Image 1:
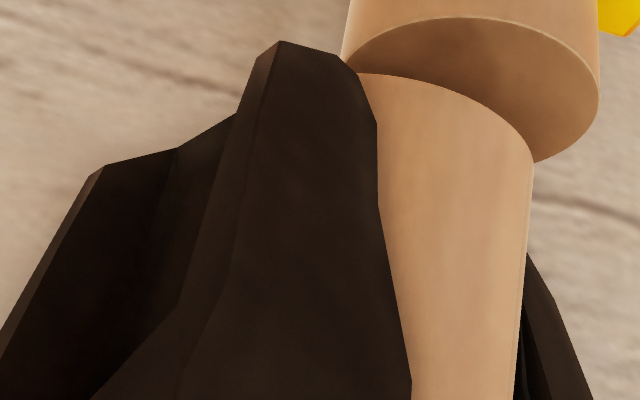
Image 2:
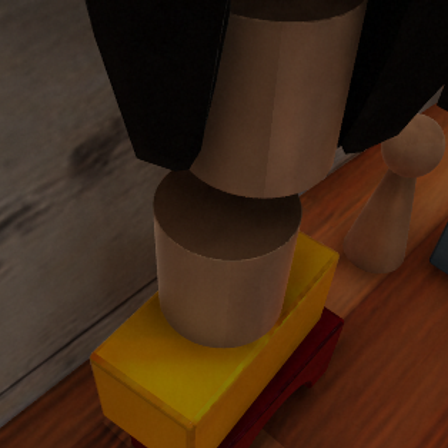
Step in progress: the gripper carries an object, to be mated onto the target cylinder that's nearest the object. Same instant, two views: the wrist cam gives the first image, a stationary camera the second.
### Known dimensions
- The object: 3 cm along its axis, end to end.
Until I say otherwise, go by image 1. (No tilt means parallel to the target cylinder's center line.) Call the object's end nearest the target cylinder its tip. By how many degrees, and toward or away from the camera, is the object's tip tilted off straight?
2 degrees, toward the camera.
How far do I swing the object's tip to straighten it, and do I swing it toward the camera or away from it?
2°, away from the camera
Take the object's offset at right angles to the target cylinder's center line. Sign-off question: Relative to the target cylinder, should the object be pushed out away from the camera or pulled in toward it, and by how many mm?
Out away from the camera, 2.4 mm
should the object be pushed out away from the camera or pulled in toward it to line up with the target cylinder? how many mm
pushed out away from the camera, 2.4 mm
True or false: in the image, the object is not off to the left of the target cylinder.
False
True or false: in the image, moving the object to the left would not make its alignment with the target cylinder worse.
False
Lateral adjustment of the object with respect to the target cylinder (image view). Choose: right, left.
Right
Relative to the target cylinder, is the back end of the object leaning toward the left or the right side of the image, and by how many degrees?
Toward the left side, 3 degrees
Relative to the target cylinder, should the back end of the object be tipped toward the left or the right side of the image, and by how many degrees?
Toward the right side, 3 degrees
